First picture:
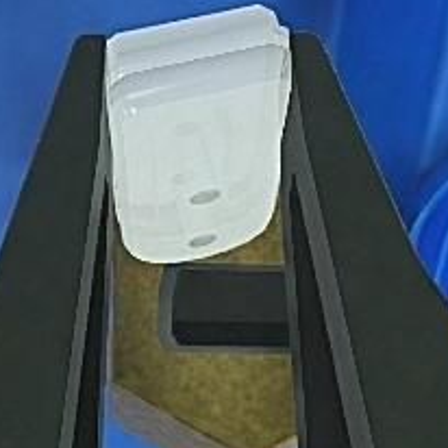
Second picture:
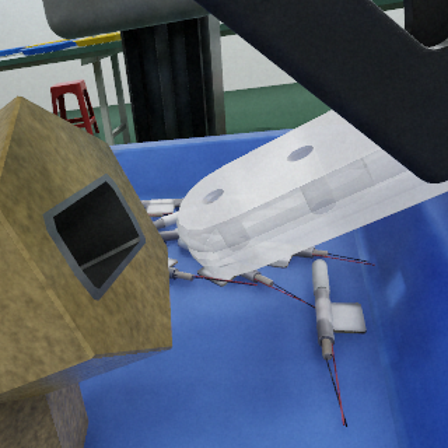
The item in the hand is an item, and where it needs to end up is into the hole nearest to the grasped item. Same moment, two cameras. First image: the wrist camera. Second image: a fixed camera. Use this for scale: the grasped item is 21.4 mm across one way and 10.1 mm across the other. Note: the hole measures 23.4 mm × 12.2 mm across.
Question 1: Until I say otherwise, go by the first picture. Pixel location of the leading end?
[192, 229]

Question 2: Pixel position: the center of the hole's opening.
[250, 308]

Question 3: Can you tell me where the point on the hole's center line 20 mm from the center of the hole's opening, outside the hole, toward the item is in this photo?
[268, 263]

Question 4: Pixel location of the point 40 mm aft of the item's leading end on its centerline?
[196, 92]

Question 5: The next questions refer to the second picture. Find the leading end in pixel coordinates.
[186, 239]

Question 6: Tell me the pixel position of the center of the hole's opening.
[102, 230]

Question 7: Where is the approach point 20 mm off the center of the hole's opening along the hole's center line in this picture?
[213, 171]

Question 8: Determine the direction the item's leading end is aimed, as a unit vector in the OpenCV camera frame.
[-0.83, 0.36, 0.42]

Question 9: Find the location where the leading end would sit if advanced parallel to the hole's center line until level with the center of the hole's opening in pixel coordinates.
[147, 258]

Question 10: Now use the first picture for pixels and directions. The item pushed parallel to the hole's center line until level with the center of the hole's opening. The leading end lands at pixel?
[188, 249]

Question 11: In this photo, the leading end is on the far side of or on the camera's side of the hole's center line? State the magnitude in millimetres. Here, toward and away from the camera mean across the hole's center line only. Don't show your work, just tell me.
Far side, 6.6 mm

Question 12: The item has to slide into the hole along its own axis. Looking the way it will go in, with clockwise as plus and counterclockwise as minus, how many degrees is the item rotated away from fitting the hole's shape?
-15°

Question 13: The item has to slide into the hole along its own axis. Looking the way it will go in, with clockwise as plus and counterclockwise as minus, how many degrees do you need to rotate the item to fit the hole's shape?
+15°

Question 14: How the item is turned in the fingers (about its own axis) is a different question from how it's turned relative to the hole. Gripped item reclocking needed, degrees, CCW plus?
-13°

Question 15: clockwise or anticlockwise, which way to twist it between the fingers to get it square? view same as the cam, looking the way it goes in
clockwise

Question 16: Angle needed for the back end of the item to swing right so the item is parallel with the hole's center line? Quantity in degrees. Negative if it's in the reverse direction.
+4

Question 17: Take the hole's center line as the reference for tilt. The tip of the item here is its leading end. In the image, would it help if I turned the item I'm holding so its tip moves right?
No
